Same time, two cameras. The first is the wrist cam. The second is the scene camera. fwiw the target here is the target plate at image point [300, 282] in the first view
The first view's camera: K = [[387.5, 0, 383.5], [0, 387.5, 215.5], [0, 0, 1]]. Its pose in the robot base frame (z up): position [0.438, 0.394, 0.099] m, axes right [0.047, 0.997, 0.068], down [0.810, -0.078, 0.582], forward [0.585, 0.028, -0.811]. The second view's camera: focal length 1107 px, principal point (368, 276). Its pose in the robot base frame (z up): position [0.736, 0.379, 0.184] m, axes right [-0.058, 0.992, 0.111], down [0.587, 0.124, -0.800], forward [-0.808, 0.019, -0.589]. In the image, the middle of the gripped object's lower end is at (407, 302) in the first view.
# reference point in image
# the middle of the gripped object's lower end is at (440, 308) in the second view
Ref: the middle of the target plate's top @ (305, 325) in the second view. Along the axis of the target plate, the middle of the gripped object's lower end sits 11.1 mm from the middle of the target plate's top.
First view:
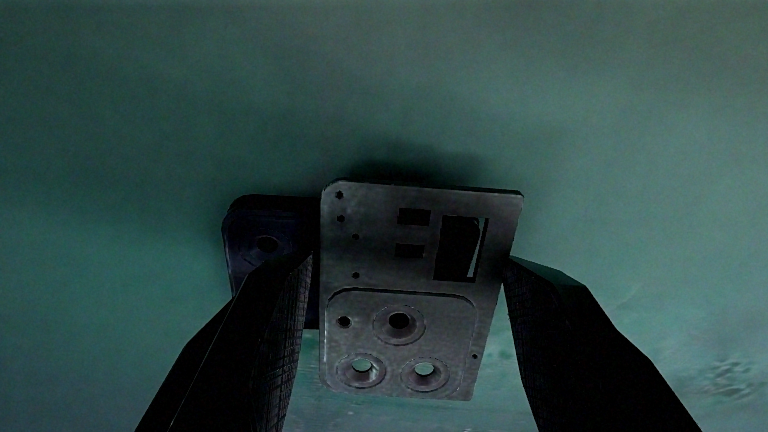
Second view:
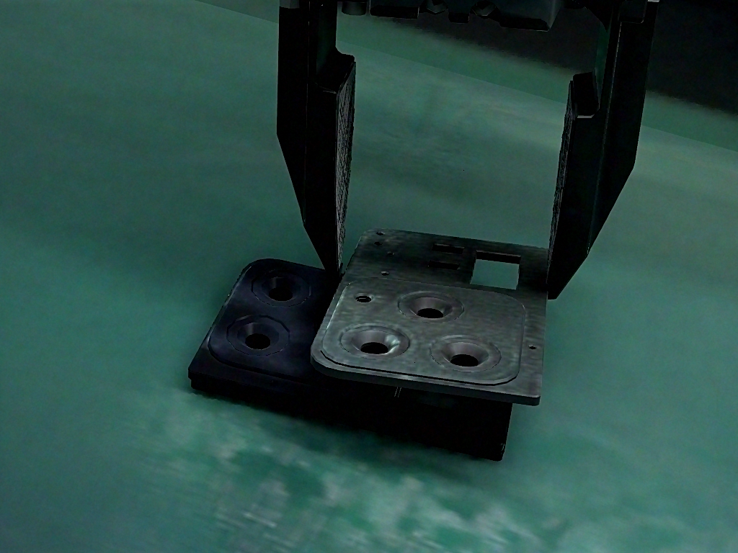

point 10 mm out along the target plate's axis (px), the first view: (297, 306)
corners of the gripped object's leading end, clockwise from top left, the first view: (321, 175), (523, 190), (469, 395), (319, 386)
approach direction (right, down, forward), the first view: [-0.07, -0.58, 0.81]
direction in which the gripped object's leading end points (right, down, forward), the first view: [0.01, -0.44, 0.90]
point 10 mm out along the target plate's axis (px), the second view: (308, 293)
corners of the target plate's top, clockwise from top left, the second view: (250, 252), (410, 288), (369, 411), (185, 367)
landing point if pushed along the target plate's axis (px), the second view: (433, 343)
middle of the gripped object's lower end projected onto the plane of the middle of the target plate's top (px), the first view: (402, 275)
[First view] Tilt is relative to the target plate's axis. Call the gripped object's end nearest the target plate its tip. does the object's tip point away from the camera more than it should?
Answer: yes
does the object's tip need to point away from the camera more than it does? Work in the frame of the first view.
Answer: no
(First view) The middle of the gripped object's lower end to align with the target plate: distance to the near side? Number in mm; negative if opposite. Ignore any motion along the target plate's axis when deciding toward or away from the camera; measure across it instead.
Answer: -2.1
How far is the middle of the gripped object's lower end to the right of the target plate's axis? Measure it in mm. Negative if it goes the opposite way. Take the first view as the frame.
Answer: 31.8
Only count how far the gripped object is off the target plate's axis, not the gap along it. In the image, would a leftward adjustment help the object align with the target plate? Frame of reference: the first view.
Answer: Yes
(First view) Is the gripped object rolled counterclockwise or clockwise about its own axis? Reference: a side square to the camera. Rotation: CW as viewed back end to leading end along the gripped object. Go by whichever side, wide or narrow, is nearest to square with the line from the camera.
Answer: clockwise
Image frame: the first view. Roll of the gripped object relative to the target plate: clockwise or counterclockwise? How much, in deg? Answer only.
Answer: 2° counterclockwise
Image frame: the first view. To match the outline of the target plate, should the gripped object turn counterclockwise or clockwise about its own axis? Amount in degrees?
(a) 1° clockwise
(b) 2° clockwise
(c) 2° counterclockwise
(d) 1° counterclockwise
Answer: b
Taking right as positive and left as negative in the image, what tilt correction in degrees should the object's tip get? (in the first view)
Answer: -5°
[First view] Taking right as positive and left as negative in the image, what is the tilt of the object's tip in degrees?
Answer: 5°
